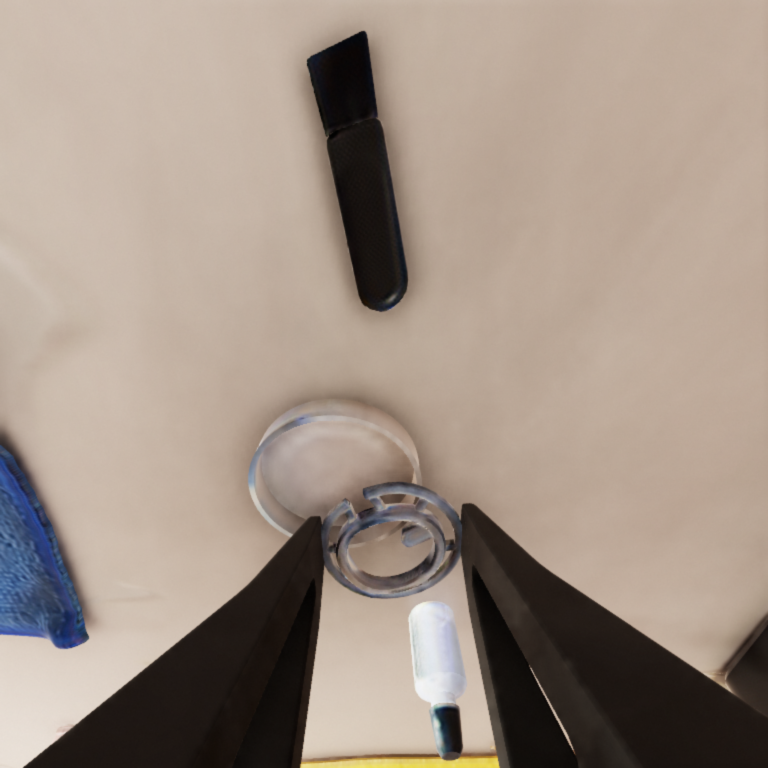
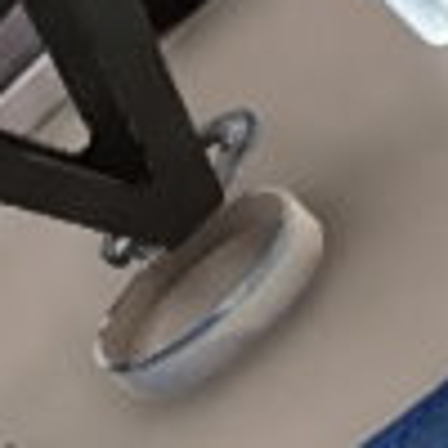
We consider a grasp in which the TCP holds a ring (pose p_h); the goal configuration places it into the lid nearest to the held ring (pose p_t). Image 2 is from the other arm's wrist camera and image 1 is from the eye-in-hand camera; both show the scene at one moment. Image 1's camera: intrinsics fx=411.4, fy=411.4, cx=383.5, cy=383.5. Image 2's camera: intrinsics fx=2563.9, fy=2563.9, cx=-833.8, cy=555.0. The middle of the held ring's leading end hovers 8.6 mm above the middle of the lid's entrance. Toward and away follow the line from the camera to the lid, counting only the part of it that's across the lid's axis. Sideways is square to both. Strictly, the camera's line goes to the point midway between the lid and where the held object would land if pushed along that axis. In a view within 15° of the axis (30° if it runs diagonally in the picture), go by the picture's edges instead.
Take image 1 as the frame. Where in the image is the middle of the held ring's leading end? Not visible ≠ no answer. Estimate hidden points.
x=388, y=540

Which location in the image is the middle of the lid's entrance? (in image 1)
x=335, y=488

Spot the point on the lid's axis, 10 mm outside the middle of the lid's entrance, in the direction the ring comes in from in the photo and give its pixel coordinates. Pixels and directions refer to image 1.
x=331, y=515

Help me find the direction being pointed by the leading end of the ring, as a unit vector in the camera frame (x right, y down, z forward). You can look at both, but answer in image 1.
[-0.01, -0.41, 0.91]

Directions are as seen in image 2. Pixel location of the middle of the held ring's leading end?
x=184, y=194

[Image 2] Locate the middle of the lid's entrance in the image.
x=190, y=278

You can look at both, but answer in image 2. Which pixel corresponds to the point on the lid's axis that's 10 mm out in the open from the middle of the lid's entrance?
x=154, y=244

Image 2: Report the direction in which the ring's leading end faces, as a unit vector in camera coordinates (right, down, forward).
[0.79, 0.60, 0.12]

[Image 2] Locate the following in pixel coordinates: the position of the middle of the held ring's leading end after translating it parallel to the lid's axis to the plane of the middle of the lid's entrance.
x=213, y=222

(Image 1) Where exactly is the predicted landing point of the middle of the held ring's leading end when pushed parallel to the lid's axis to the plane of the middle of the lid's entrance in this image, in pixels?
x=388, y=516

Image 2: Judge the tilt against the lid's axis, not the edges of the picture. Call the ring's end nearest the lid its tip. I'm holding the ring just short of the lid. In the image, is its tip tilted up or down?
Up

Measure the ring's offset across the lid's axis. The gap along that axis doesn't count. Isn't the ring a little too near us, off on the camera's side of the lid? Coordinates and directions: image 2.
No

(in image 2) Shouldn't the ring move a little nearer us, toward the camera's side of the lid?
Yes

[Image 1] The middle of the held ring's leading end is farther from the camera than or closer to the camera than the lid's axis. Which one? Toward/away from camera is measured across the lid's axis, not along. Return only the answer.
farther

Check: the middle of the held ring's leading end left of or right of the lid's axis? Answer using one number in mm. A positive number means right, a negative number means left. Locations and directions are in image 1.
+15.2

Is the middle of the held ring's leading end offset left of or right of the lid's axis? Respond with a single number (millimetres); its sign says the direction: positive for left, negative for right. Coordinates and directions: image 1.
-15.2
